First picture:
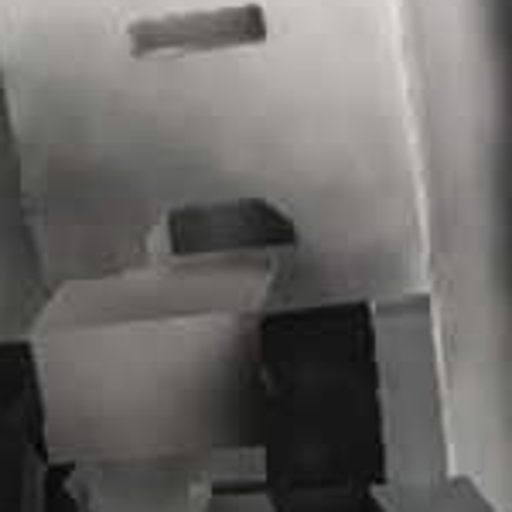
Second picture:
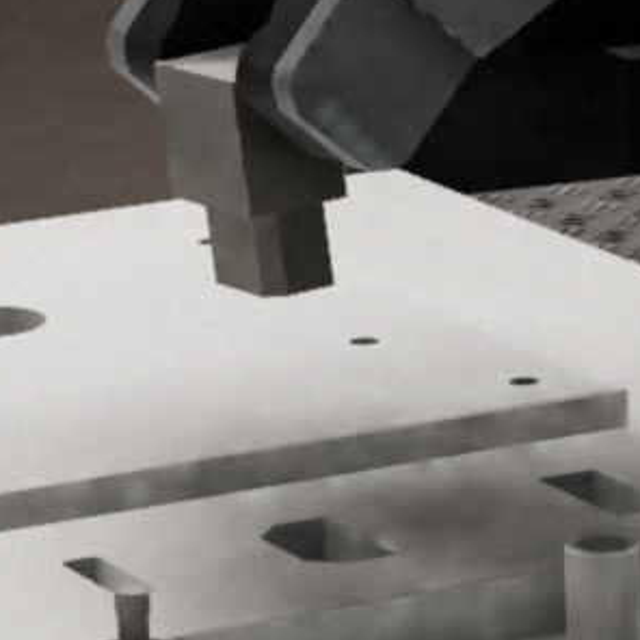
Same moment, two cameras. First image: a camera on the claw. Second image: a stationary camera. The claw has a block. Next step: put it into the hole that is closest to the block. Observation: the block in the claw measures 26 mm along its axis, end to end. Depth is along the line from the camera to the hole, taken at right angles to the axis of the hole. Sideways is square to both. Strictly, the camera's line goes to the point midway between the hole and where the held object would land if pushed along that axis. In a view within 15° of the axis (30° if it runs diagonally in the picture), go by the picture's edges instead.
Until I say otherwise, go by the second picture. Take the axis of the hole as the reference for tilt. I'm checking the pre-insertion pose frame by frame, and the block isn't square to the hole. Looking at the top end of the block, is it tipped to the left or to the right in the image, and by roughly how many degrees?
To the left, about 6°
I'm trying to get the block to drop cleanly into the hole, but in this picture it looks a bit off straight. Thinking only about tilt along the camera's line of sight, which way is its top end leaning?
Away from the camera
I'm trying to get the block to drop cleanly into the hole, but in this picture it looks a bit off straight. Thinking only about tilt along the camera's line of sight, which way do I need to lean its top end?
Toward the camera
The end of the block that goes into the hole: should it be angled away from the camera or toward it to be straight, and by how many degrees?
Away from the camera, 2°
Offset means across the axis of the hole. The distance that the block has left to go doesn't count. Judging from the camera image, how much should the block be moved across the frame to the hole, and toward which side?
4.7 mm toward the right
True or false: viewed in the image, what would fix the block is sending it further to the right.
True
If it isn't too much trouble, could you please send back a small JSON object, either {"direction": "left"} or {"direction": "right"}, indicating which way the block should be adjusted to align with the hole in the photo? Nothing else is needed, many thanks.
{"direction": "right"}
